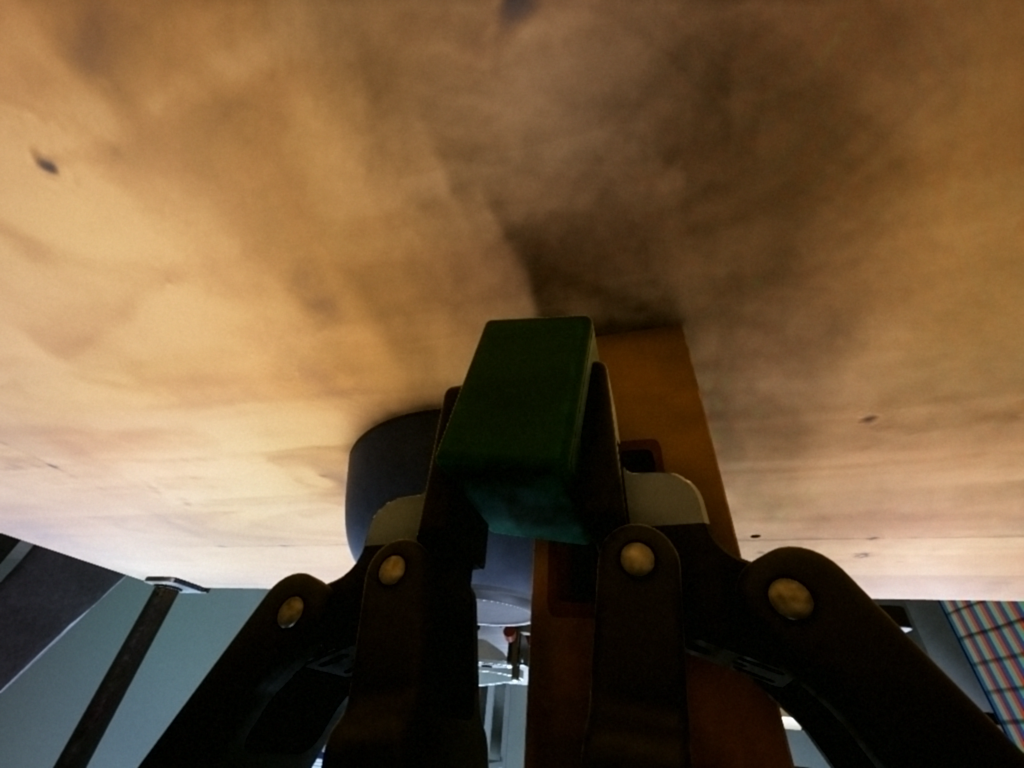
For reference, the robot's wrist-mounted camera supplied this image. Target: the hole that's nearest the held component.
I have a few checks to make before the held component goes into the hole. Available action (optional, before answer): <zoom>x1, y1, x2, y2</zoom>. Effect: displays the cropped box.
<zoom>380, 360, 720, 700</zoom>
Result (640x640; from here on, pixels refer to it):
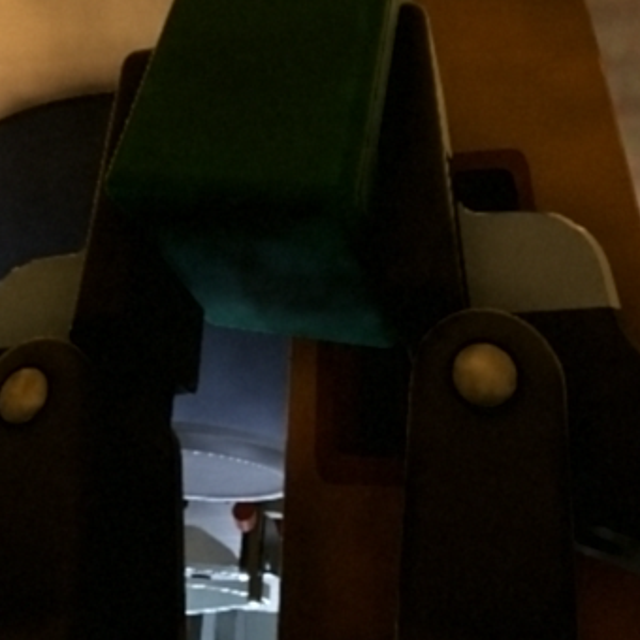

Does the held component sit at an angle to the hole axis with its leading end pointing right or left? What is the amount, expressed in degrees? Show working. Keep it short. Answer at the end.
Leading end at (325, 202)
30 mm back along its center line: (272, 71)
If it were straight, that would be at (268, 73)
The difference has a component of 4.7 px right
At about 8.87 px/mm, that's 4.7 / 8.87 = 0.5 mm
Its tail end leans asin(0.5 / 30) = 1° that way, so its leading end points left
So: Left, 1°

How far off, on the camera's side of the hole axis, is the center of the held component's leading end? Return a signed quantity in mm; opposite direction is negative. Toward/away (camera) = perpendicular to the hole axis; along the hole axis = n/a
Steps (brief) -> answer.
Leading end at (325, 202), hole at (429, 299)
Gap along the axis ≈ 13.0 mm
Pushed straight in, it lands at (343, 243)
Its miss has a component of 81.7 px farther from the camera
Scale that way ≈ 6.51 px/mm
Offset = 81.7 / 6.51 = 12.5 mm
So: -12.5

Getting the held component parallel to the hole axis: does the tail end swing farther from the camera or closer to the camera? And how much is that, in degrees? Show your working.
If it were straight, the held component would be seen about 31° from end-on
It's seen about 31° from end-on
Its tail end leans 31 - 31 = 0°
So: 0°

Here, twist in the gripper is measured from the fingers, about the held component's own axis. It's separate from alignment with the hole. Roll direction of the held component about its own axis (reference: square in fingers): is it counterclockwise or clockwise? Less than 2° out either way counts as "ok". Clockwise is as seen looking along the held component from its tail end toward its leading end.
Clockwise

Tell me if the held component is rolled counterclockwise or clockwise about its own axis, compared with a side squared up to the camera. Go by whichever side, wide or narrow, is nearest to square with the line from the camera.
Clockwise

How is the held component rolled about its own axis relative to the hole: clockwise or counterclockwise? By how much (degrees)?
Clockwise, 9°

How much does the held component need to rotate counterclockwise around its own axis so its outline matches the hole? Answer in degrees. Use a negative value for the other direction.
+9

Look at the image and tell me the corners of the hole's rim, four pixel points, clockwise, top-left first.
(335, 180), (513, 167), (556, 458), (331, 455)

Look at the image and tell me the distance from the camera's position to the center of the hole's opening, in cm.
12.1 cm

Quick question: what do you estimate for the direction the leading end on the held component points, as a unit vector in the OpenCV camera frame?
[0.27, 0.63, 0.73]
